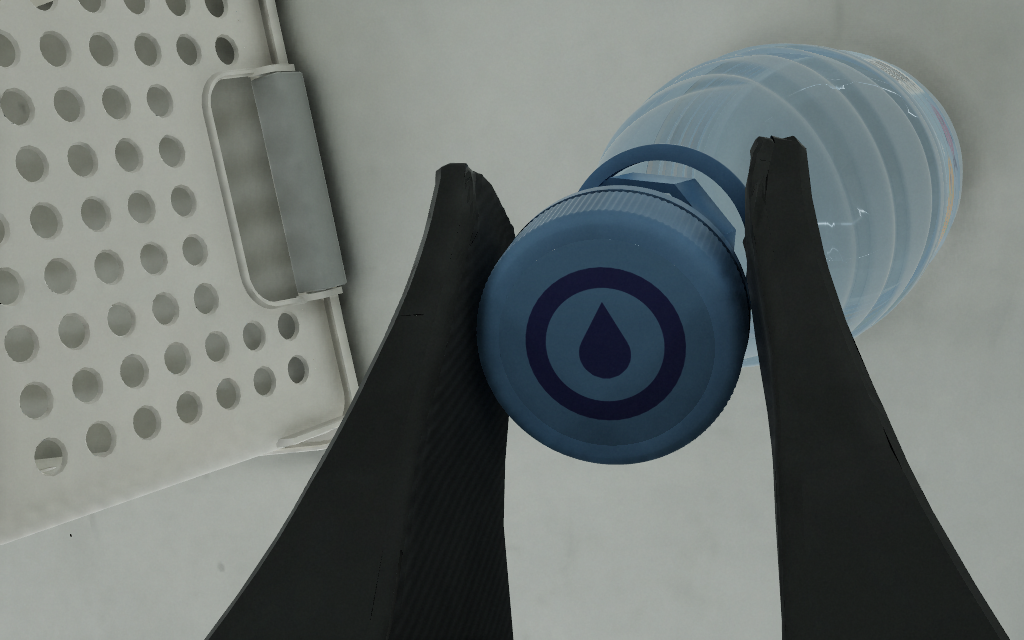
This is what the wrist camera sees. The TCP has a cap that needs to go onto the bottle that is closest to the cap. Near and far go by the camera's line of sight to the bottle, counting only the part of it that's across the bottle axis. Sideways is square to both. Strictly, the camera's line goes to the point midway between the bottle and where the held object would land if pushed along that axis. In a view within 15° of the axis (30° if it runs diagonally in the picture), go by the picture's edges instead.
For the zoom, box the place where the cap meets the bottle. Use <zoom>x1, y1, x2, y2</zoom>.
<zoom>340, 60, 910, 630</zoom>
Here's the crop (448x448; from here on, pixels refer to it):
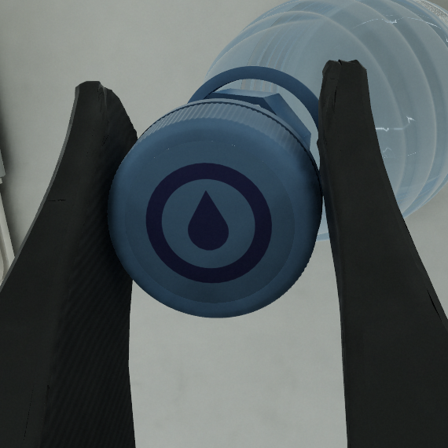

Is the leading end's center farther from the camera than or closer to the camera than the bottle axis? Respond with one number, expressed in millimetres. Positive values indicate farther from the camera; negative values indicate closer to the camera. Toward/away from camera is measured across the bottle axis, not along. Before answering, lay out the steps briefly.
Leading end at [220, 196], bottle at [231, 158]
Gap along the axis ≈ 25.8 mm
Pushed straight on, it lands at [271, 170]
Its miss has a component of 30.3 px closer to the camera
Scale that way ≈ 5.14 px/mm
Offset = 30.3 / 5.14 = 5.9 mm
Answer: -5.9

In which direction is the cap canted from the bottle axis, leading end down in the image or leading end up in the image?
up

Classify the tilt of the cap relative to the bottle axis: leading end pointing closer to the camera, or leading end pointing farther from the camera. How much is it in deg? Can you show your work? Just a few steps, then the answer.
Leading end at [220, 196]
10 mm back along its center line: [211, 216]
If it were straight, that would be at [196, 209]
The difference has a component of 9.0 px closer to the camera
At about 6.21 px/mm, that's 9.0 / 6.21 = 1.4 mm
Its rear end leans asin(1.4 / 10) = 8° that way, so its leading end points farther from the camera
Answer: 8 degrees farther
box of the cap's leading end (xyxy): [124, 98, 322, 288]
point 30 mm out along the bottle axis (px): [165, 185]
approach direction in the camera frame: [0.44, -0.19, 0.88]
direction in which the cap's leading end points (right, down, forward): [0.23, -0.30, 0.92]
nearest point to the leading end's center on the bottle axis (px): [176, 181]
